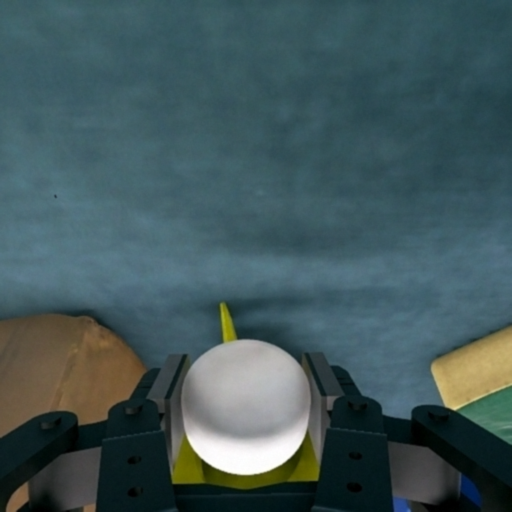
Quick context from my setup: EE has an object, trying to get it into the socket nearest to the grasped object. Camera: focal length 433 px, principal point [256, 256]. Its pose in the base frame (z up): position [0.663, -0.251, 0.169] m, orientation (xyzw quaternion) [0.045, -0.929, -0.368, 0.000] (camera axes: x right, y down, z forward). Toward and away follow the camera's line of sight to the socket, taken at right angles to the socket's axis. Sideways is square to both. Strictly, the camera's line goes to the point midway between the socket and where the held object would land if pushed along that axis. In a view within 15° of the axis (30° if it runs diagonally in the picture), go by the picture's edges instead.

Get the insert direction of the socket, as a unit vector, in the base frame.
[-0.30, 0.96, 0.00]

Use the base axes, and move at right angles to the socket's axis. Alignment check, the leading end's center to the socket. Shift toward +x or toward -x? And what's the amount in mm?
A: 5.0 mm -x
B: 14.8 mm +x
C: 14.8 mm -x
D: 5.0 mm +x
D

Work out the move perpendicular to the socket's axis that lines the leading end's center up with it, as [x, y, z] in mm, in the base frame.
[5.0, 1.5, -1.9]

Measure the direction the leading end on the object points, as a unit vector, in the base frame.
[-0.07, 0.99, 0.08]

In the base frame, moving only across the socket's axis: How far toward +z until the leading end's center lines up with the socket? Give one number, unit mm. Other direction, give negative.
-1.9

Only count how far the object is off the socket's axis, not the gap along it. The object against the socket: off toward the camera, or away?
toward the camera

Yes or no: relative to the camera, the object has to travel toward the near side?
No

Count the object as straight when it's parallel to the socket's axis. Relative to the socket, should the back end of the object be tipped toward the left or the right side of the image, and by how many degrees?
Toward the left side, 14 degrees
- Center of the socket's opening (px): [248, 439]
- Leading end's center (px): [246, 412]
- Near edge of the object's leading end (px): [274, 468]
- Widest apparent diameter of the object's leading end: 124 px
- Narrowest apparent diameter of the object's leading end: 112 px
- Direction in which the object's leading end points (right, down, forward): [-0.02, 0.78, 0.62]
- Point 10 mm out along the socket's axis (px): [241, 427]
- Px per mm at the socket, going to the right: 2.7
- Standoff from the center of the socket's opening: 24.9 mm
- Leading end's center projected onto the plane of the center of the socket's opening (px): [261, 444]
